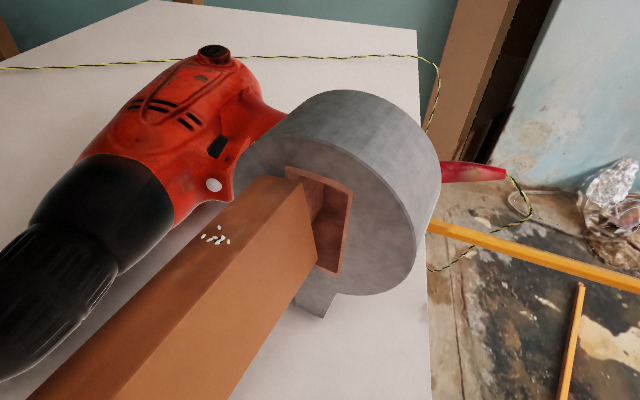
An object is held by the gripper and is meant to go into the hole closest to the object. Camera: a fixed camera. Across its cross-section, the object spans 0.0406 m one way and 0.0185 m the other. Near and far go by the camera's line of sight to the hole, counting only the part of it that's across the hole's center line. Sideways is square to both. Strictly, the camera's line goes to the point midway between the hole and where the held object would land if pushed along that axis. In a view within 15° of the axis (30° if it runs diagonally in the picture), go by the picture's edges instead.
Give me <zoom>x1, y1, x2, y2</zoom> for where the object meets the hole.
<zoom>140, 20, 520, 400</zoom>
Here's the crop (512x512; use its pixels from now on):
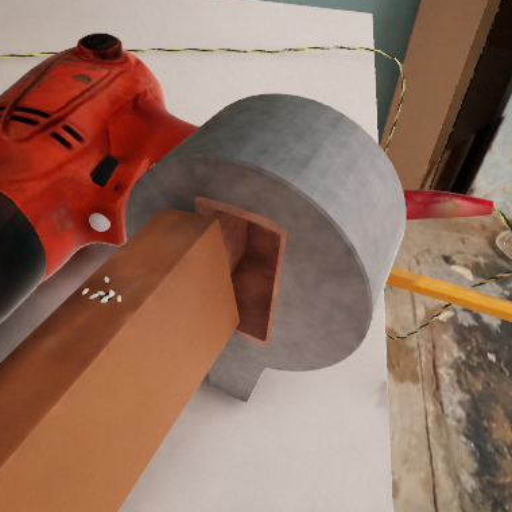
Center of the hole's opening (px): [235, 278]
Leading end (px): [202, 268]
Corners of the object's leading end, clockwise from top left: [160, 206], [218, 217], [240, 323], [190, 309]
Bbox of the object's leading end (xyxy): [160, 206, 240, 323]
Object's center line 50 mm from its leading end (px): [86, 413]
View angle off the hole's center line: 51°
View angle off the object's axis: 54°
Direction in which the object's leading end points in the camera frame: [0.45, -0.59, 0.67]
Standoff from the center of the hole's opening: 2 mm
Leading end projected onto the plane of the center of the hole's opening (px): [206, 264]
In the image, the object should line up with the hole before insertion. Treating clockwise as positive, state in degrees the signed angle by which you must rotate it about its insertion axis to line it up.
+12°
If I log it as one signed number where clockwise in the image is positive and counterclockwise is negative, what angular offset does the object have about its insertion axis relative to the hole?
-12°
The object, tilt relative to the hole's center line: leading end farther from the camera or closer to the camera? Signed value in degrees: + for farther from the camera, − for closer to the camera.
-1
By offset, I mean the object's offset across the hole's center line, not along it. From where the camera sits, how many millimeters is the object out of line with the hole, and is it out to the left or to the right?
9 mm, to the left
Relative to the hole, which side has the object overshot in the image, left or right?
Left
